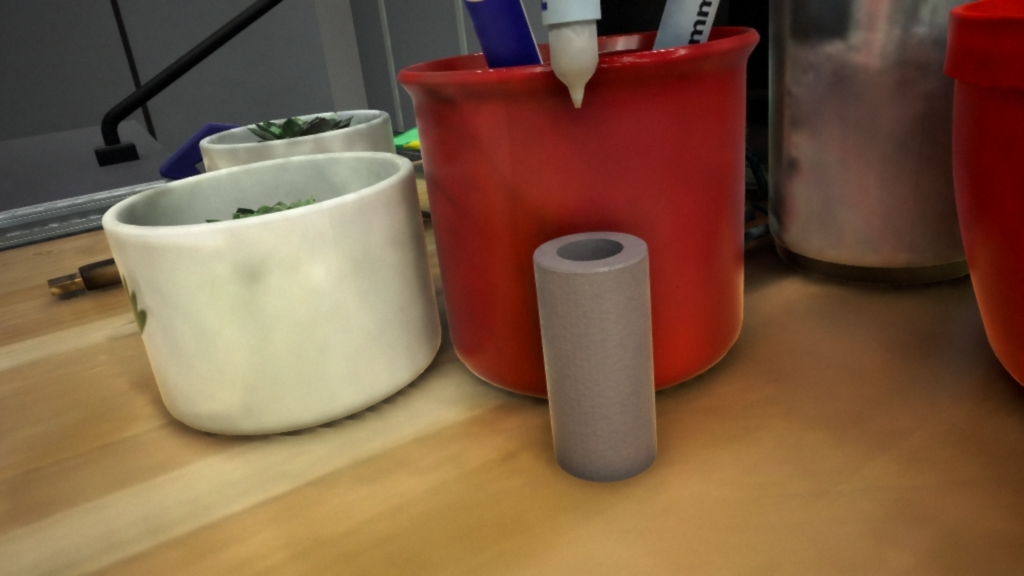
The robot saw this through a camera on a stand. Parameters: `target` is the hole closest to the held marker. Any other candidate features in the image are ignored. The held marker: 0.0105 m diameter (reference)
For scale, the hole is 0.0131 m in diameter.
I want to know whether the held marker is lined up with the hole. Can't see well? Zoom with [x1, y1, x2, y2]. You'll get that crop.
[430, 0, 770, 340]
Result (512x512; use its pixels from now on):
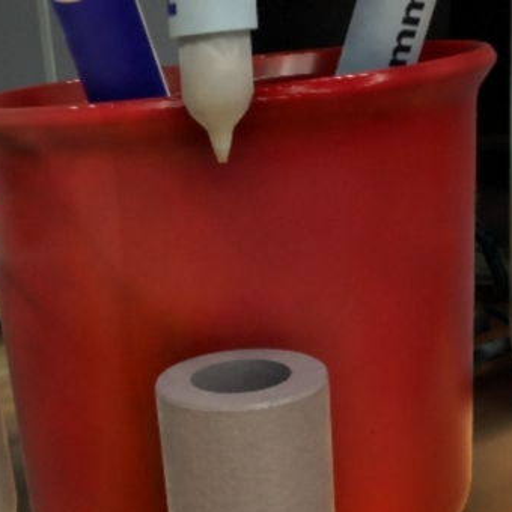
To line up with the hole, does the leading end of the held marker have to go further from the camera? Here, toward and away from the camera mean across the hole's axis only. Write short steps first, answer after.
Lower end at (222, 162), hole at (240, 375)
Gap along the axis ≈ 26.6 mm
Pushed straight in, it lands at (238, 365)
Its miss has a component of 10.1 px further from the camera
Scale that way ≈ 2.45 px/mm
Offset = 10.1 / 2.45 = 4.1 mm
So: No
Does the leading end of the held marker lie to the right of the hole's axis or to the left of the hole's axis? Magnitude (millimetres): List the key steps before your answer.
Lower end at (222, 162), hole at (240, 375)
Gap along the axis ≈ 26.6 mm
Pushed straight in, it lands at (238, 365)
Its miss has a component of 0.9 px to the left
Scale that way ≈ 7.65 px/mm
Offset = 0.9 / 7.65 = 0.1 mm
So: 0.1 mm left
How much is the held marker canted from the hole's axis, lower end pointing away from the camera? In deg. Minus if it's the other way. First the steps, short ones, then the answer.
If it were straight, the held marker would be seen about 82° from end-on
It's seen about 85° from end-on
Its rear end leans 85 - 82 = 3° further from the camera, so its lower end points nearer to the camera
So: -3
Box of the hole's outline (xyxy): [190, 359, 291, 393]
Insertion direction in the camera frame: [0.11, 0.92, 0.37]
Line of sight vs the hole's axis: 71 degrees
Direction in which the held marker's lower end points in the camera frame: [0.11, 0.94, 0.33]
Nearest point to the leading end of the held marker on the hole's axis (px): (224, 166)
